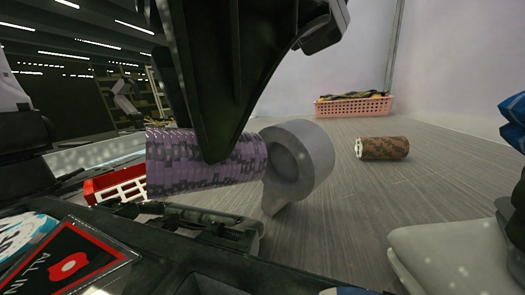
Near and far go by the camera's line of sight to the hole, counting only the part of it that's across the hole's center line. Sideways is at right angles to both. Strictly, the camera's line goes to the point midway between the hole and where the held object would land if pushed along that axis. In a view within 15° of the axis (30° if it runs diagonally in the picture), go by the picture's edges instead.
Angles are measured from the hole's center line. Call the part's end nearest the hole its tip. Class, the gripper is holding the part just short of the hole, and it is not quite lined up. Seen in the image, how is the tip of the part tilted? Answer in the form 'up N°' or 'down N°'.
down 17°
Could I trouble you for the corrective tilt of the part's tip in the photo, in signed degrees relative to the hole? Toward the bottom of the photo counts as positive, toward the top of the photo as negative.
-17°
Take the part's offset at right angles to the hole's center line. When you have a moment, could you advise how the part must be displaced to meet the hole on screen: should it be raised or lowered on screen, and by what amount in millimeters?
Lowered, 16 mm
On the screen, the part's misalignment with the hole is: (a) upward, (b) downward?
(a) upward
